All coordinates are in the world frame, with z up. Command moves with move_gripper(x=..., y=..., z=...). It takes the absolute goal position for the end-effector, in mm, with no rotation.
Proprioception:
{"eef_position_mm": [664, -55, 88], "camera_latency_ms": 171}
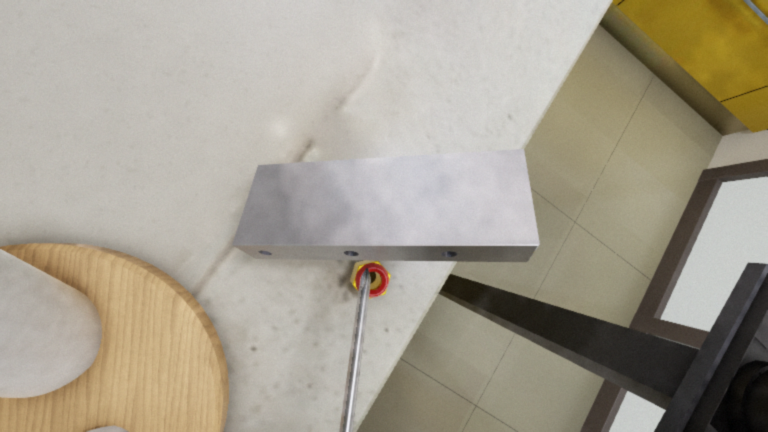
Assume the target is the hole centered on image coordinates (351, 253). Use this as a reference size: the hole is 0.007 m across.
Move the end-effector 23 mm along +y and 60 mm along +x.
move_gripper(x=724, y=-32, z=88)
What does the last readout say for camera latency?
171 ms
